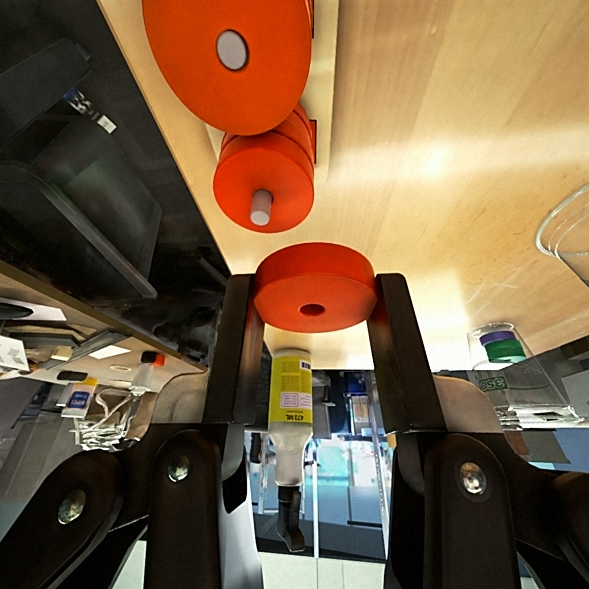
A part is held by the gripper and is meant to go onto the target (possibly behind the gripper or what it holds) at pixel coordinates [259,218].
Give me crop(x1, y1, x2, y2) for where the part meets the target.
crop(210, 200, 390, 380)
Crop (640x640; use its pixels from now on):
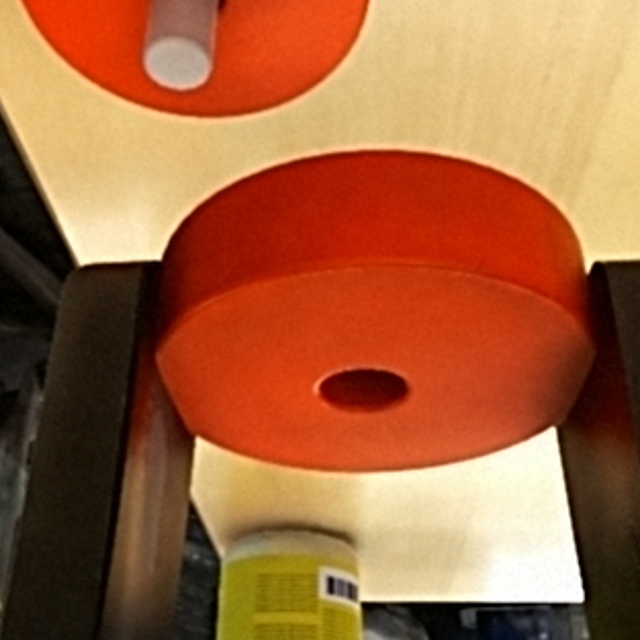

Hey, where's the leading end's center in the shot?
(367, 289)

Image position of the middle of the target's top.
(176, 66)

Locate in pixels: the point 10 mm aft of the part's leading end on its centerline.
(371, 389)

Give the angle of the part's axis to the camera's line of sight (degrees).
56°

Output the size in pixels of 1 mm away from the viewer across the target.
7.7

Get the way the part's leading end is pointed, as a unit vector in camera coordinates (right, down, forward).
[0.01, -0.86, 0.51]

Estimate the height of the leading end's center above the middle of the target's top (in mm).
23.3 mm

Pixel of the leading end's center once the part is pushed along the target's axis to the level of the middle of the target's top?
(362, 97)

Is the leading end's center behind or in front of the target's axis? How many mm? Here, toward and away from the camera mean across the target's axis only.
Behind, 2.8 mm

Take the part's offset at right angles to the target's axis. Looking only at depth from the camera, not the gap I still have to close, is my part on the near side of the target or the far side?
It's on the far side.

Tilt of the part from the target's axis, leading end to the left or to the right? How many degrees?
0°

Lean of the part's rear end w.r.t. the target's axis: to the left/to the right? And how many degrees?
0°

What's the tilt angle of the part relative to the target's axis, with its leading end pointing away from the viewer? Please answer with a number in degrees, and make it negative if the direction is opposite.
1
